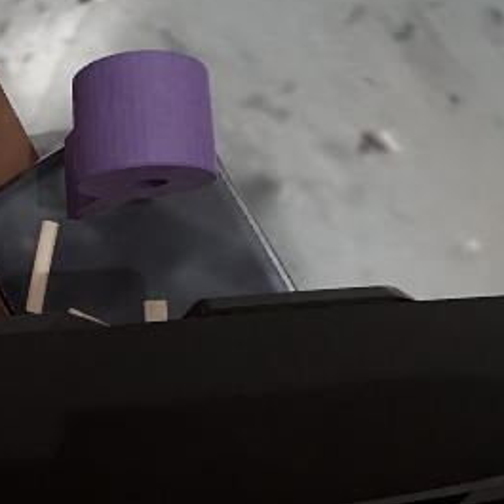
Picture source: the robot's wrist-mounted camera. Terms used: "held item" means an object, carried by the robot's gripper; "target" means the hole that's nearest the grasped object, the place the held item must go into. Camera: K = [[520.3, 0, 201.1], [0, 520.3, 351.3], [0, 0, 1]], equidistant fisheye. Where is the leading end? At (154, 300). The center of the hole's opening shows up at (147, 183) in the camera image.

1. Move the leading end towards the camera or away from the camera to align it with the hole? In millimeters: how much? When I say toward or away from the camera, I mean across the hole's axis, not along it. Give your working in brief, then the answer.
Leading end at (154, 300), hole at (147, 183)
Gap along the axis ≈ 26.1 mm
Pushed straight in, it lands at (145, 182)
Its miss has a component of 1.6 px towards the camera
Scale that way ≈ 1.03 px/mm
Offset = 1.6 / 1.03 = 1.6 mm
Answer: 1.6 mm away
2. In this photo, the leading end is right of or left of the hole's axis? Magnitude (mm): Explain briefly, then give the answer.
Leading end at (154, 300), hole at (147, 183)
Gap along the axis ≈ 26.1 mm
Pushed straight in, it lands at (145, 182)
Its miss has a component of 1.3 px left
Scale that way ≈ 4.56 px/mm
Offset = 1.3 / 4.56 = 0.3 mm
Answer: 0.3 mm left
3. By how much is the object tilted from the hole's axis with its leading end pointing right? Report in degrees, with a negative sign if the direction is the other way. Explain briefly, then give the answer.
Leading end at (154, 300)
10 mm back along its center line: (158, 346)
If it were straight, that would be at (158, 346)
The difference has a component of 0.3 px right
At about 4.61 px/mm, that's 0.3 / 4.61 = 0.1 mm
Its rear end leans asin(0.1 / 10) = 1° that way, so its leading end points left
Answer: -1
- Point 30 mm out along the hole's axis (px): (157, 318)
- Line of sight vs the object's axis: 90 degrees
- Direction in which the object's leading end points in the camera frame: [-0.08, -0.99, -0.10]
